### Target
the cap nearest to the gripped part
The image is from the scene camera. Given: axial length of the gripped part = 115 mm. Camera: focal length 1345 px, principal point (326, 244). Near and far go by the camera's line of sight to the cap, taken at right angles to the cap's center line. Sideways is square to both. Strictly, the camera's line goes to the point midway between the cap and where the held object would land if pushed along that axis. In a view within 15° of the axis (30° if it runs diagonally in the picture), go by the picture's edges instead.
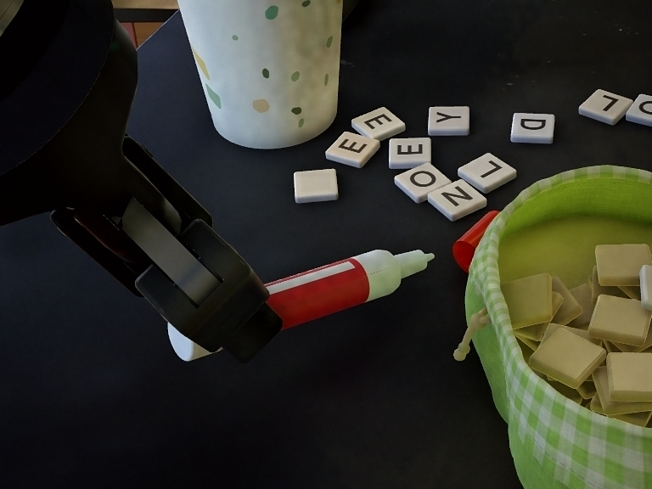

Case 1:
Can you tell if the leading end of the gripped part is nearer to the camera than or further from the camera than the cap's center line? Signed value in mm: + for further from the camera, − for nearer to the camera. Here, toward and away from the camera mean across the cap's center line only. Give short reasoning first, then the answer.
Leading end at (433, 255), cap at (468, 258)
Gap along the axis ≈ 9.7 mm
Pushed straight in, it lands at (449, 243)
Its miss has a component of 5.6 px further from the camera
Scale that way ≈ 1.48 px/mm
Offset = 5.6 / 1.48 = 3.8 mm
=> 3.8
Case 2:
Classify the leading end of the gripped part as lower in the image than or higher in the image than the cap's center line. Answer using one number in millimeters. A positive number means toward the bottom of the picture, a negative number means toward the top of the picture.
-9.3
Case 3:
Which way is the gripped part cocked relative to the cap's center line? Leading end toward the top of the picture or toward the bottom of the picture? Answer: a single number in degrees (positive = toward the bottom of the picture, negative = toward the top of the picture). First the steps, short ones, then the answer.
Leading end at (433, 255)
50 mm back along its center line: (330, 288)
If it were straight, that would be at (346, 323)
The difference has a component of 37.2 px toward the top of the picture
At about 2.67 px/mm, that's 37.2 / 2.67 = 13.9 mm
Its tail end leans asin(13.9 / 50) = 16° that way, so its leading end points toward the bottom of the picture
=> 16
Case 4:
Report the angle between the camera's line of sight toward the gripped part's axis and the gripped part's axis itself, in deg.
54
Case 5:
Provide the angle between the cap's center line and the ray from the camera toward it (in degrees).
54
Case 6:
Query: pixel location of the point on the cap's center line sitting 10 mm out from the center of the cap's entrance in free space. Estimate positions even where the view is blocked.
(451, 271)
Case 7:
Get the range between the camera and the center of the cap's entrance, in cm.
53.5 cm
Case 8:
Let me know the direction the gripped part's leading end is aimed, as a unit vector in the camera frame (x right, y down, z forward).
[0.82, -0.24, 0.52]
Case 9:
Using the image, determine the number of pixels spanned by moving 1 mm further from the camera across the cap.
1.5
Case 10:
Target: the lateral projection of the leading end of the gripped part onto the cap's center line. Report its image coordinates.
(452, 270)
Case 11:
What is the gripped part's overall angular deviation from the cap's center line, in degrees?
16
